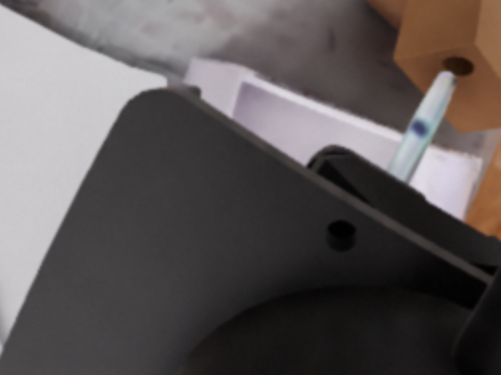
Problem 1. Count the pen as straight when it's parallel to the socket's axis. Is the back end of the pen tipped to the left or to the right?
left

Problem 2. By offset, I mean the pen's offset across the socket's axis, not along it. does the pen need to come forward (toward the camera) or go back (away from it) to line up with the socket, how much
forward, 3.6 mm

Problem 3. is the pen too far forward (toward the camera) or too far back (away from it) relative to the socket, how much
too far back, 3.6 mm

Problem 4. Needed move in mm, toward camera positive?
3.6 mm

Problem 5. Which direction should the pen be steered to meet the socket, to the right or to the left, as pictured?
It should be steered to the right.

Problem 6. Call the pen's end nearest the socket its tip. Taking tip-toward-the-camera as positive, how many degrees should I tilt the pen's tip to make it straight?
3 degrees

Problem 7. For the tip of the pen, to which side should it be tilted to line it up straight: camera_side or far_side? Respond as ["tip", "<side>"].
["tip", "camera_side"]
